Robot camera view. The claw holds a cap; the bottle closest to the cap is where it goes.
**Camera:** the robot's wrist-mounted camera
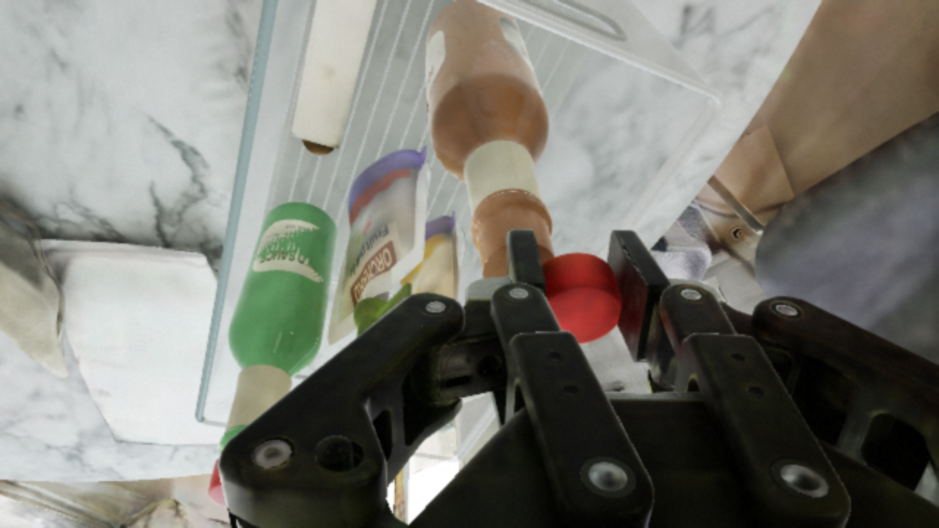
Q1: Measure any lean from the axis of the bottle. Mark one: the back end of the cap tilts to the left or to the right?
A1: left
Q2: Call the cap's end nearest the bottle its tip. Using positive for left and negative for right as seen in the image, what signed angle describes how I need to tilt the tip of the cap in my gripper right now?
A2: 4°
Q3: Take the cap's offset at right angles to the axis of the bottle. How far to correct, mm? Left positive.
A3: 13.9 mm
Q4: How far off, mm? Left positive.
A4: -13.9 mm
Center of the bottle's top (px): [519, 271]
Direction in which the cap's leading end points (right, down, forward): [0.01, -0.68, 0.73]
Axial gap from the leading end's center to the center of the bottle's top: 8.3 mm
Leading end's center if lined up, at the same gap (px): [523, 291]
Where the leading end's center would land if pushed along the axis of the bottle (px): [566, 265]
